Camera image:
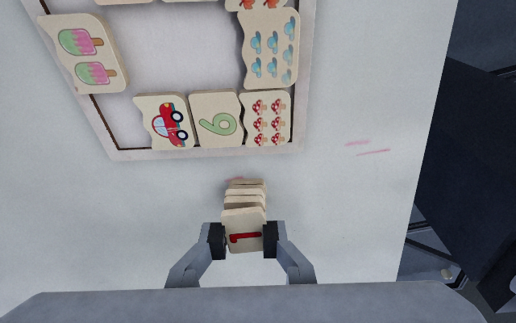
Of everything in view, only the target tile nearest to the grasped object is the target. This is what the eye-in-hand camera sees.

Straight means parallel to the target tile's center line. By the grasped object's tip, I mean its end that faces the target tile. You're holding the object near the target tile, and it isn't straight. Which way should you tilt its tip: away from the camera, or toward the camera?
toward
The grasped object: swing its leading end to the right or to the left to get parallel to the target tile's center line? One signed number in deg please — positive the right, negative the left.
0
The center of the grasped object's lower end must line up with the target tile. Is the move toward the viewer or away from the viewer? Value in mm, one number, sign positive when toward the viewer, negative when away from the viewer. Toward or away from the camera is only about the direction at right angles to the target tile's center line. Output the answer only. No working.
-3.6
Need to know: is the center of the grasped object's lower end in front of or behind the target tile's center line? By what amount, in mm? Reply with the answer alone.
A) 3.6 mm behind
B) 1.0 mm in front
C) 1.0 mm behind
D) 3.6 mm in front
D
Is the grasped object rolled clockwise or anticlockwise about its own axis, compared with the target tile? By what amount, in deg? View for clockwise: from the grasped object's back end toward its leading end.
anticlockwise, 6°
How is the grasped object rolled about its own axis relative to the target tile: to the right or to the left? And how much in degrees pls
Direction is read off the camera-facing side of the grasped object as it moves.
left, 6°
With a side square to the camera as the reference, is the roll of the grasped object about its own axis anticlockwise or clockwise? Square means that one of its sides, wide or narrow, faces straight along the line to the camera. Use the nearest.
anticlockwise
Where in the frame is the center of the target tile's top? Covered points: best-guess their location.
[245, 219]
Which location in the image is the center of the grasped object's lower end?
[246, 227]
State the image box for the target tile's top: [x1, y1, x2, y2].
[223, 201, 265, 234]
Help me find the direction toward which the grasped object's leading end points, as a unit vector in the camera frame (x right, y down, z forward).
[-0.02, -0.50, 0.86]
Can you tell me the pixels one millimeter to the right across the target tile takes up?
1.4
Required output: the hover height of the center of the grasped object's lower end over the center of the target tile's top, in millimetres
9.8 mm
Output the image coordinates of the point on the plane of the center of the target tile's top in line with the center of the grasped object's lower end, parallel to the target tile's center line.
[247, 216]
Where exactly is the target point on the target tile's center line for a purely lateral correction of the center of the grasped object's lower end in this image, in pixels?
[245, 230]
